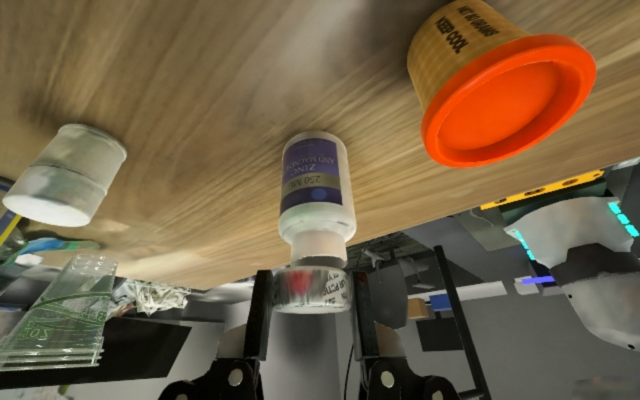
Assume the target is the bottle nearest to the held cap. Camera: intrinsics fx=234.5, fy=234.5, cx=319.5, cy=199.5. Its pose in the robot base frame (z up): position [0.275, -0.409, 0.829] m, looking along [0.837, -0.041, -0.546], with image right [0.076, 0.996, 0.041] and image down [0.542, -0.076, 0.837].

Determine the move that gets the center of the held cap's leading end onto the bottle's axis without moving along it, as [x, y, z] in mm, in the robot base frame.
[-1.0, 4.8, 0.0]
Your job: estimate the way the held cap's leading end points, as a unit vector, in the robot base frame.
[-0.06, 0.02, -1.00]
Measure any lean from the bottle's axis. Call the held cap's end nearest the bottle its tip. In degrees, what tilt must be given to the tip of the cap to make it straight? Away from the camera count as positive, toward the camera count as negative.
+4°
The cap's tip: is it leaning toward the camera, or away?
toward
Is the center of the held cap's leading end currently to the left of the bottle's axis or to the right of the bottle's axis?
Left
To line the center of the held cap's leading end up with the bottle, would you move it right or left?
Right
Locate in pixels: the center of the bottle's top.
(319, 265)
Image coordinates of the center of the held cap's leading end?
(310, 273)
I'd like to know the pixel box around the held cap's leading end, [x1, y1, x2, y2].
[274, 265, 346, 280]
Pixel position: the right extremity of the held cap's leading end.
(346, 273)
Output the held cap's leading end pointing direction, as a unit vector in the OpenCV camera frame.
[-0.02, -0.87, 0.49]
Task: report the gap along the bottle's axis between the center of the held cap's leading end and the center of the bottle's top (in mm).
4.1 mm
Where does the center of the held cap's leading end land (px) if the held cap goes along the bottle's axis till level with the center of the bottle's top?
(310, 266)
